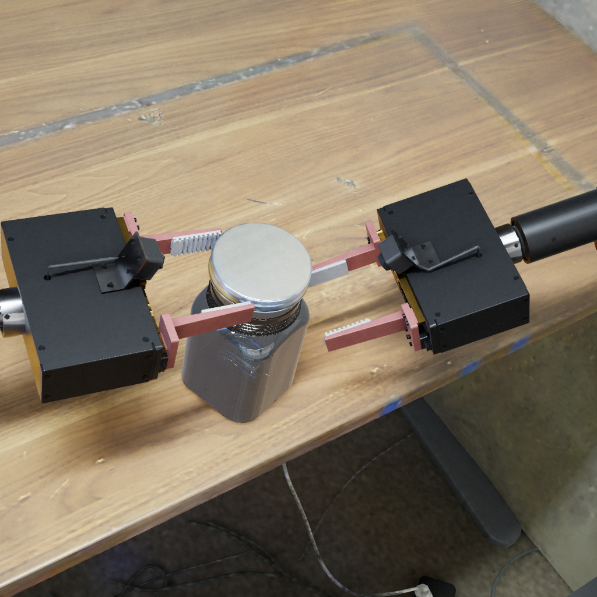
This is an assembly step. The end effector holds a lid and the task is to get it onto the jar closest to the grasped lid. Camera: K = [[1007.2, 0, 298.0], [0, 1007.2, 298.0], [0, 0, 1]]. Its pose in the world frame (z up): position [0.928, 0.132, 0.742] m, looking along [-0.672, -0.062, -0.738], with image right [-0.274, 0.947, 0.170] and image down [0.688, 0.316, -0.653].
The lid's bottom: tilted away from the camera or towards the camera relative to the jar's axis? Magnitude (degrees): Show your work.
If it were straight, the lid would be seen about 43° from end-on
It's seen about 40° from end-on
Its upper end leans 43 - 40 = 3° towards the camera, so its bottom points away from the camera
So: Away, 3°
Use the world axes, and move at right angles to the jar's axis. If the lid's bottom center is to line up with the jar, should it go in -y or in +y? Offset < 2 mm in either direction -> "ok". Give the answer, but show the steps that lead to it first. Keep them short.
Move right ≈ 1.0 mm, along [-0.16, 0.99, 0.00]
Move away from the camera ≈ -0.2 mm, along [-0.99, -0.16, 0.00]
y: 1.0 × 0.99 + -0.2 × -0.16 = 1.0 mm
So: ok
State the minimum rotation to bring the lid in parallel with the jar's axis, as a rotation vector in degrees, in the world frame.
[2, -3, 0]
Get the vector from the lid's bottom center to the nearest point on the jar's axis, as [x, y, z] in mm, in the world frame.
[0.1, 1.1, 0.0]
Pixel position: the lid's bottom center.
(258, 272)
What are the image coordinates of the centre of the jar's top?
(257, 284)
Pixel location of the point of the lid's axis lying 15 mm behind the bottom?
(261, 261)
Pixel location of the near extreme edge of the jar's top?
(249, 319)
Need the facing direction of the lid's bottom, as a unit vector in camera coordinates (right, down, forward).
[-0.20, 0.60, 0.77]
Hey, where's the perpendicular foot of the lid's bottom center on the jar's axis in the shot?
(259, 273)
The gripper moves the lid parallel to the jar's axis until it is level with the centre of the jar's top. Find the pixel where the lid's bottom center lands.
(255, 284)
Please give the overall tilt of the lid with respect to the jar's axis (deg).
4°
